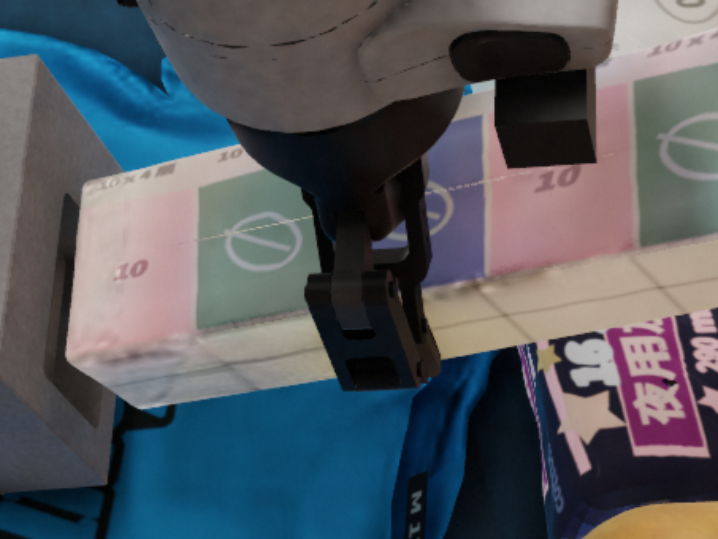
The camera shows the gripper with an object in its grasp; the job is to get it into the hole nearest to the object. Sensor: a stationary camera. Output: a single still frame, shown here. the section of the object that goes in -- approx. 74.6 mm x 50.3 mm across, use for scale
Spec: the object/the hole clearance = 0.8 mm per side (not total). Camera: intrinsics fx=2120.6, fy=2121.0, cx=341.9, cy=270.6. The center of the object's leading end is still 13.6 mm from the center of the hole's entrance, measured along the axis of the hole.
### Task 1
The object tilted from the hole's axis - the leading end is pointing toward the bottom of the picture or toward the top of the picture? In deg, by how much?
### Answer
5° down

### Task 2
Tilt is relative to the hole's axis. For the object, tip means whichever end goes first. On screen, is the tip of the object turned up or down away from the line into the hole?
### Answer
down

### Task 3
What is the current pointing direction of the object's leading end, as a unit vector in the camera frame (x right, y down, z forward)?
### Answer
[-0.87, 0.18, 0.46]

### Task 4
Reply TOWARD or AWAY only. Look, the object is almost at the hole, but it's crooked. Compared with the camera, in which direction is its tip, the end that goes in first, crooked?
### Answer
AWAY

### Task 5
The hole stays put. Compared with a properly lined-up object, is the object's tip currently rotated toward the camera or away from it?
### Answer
The tip is rotated 12° away from the camera.

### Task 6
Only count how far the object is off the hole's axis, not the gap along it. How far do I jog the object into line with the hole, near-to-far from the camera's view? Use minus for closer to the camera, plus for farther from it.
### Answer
+6 mm

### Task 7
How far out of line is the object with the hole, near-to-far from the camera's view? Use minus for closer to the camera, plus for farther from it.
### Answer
-6 mm

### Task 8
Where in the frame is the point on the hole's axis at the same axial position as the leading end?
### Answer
(115, 307)

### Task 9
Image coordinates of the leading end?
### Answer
(107, 296)

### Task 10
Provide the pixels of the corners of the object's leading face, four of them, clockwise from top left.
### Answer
(79, 182), (152, 236), (135, 409), (59, 361)

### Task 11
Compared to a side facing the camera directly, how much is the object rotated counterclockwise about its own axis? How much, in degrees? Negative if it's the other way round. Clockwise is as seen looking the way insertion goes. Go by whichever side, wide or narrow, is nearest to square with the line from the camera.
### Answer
-31

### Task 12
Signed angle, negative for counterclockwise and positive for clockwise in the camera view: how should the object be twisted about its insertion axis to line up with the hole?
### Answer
2°

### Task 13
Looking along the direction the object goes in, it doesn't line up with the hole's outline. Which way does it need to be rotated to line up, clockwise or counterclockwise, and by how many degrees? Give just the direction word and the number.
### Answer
clockwise 2

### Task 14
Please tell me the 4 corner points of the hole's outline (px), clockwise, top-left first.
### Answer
(64, 188), (116, 253), (97, 432), (42, 374)

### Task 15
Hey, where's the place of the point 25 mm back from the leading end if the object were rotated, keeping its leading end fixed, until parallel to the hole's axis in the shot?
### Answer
(171, 290)

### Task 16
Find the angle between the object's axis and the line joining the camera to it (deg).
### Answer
56
